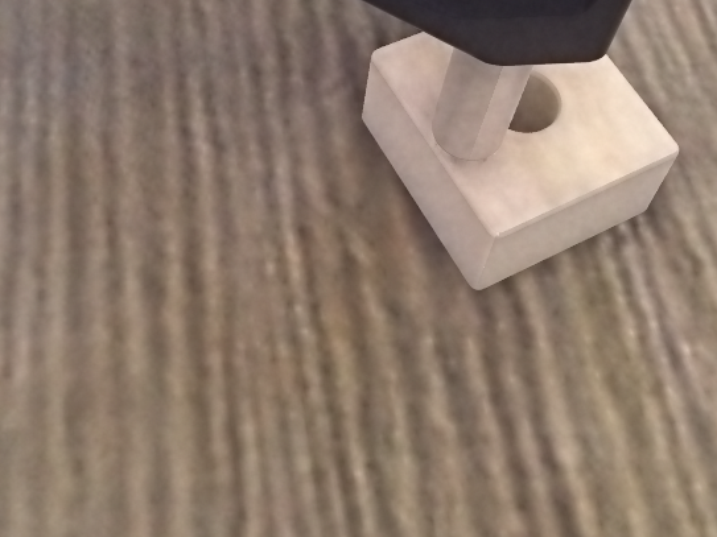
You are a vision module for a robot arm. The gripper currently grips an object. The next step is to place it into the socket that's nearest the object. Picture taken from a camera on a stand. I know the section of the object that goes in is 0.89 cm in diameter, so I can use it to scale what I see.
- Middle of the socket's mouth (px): [522, 98]
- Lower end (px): [467, 131]
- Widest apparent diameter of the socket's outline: 78 px
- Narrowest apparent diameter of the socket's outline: 61 px
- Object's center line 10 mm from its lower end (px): [482, 84]
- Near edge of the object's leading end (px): [457, 160]
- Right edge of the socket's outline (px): [560, 110]
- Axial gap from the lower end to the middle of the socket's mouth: 3.2 mm
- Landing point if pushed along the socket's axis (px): [462, 145]
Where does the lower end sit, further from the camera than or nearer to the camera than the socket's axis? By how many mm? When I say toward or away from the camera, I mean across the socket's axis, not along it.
Nearer, 9.8 mm
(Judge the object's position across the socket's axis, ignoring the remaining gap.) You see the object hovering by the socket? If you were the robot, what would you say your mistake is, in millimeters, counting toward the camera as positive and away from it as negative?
+9.8 mm
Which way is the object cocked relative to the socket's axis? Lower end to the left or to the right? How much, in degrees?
Left, 1 degree
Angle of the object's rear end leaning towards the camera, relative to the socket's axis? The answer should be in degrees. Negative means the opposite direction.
1
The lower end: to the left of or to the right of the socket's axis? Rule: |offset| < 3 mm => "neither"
Left
